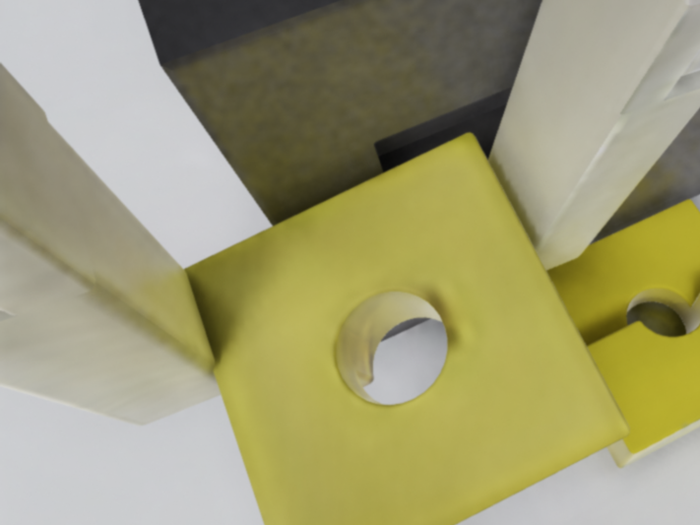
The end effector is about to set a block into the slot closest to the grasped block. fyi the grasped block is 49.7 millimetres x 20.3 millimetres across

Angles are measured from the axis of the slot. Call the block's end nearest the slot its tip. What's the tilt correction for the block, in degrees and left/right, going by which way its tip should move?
2° left
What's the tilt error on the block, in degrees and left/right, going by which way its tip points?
2° right
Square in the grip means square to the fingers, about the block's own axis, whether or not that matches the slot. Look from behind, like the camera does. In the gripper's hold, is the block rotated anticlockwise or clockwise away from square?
It's rotated anticlockwise by 15 degrees.
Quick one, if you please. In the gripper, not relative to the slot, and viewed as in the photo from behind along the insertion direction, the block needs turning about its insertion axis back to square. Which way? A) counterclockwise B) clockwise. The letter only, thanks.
B
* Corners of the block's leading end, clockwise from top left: (178, 270), (471, 129), (486, 181), (241, 300)
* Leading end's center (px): (347, 221)
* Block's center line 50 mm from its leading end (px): (472, 507)
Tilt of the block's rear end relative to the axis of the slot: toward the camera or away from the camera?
Away
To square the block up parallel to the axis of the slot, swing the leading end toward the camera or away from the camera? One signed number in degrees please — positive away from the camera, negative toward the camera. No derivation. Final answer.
7
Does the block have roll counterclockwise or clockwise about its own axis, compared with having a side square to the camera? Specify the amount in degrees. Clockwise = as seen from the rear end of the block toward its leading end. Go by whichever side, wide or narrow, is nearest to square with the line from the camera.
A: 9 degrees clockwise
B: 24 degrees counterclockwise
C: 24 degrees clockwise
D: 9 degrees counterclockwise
D
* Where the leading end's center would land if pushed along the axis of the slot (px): (342, 208)
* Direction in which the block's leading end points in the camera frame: [-0.44, -0.85, 0.30]
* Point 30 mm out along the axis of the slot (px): (605, 261)
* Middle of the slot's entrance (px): (519, 125)
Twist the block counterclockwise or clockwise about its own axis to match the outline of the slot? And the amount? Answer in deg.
Clockwise, 8 degrees
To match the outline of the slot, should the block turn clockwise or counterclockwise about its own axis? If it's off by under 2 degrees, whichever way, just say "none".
Clockwise
